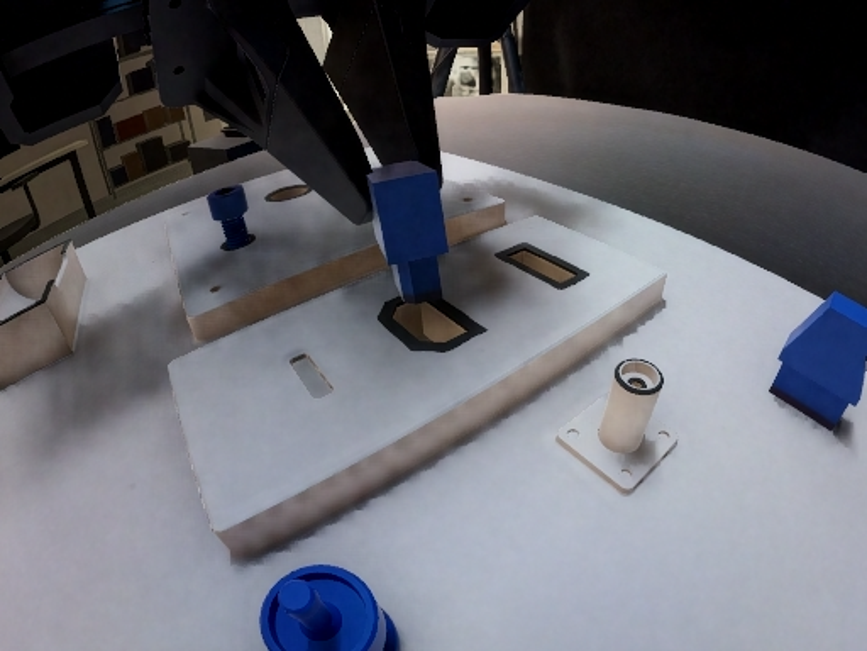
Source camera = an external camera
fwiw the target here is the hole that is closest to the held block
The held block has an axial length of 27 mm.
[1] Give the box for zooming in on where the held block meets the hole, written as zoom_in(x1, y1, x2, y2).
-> zoom_in(260, 130, 560, 430)
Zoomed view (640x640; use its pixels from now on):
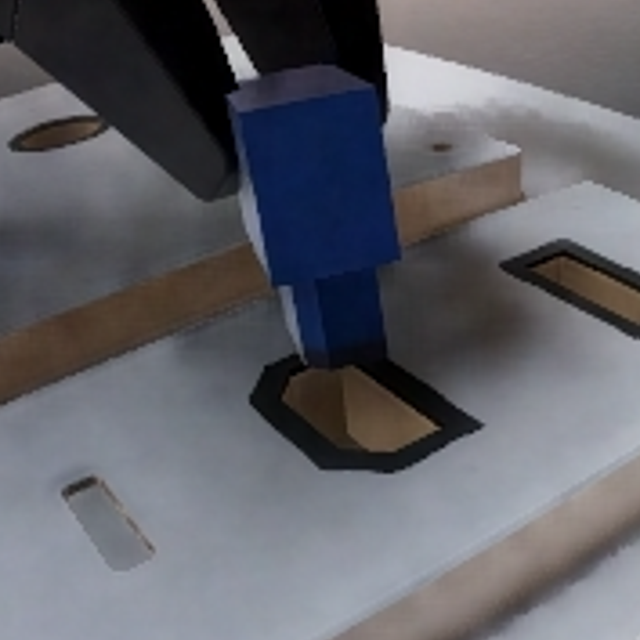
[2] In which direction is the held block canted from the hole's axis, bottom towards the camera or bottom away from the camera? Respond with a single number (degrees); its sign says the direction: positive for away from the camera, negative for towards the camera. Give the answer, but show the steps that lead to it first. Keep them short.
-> If it were straight, the held block would be seen about 59° from end-on
It's seen about 66° from end-on
Its rear end leans 66 - 59 = 7° away from the camera, so its bottom points towards the camera
Final answer: -7
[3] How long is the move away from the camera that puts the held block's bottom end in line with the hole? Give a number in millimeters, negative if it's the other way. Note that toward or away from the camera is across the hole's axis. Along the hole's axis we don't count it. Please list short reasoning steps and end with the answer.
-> Bottom at (332, 335), hole at (349, 402)
Gap along the axis ≈ 3.5 mm
Pushed straight in, it lands at (335, 363)
Its miss has a component of 40.8 px away from the camera
Scale that way ≈ 5.37 px/mm
Offset = 40.8 / 5.37 = 7.6 mm
Final answer: -7.6
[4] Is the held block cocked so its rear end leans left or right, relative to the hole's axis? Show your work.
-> Bottom at (332, 335)
20 mm back along its center line: (300, 150)
If it were straight, that would be at (314, 155)
The difference has a component of 13.5 px left
At about 10.44 px/mm, that's 13.5 / 10.44 = 1.3 mm
Its rear end leans asin(1.3 / 20) = 4° that way, so its bottom points right
Final answer: left
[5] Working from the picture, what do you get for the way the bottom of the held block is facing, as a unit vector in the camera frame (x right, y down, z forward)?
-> [0.14, 0.86, 0.48]
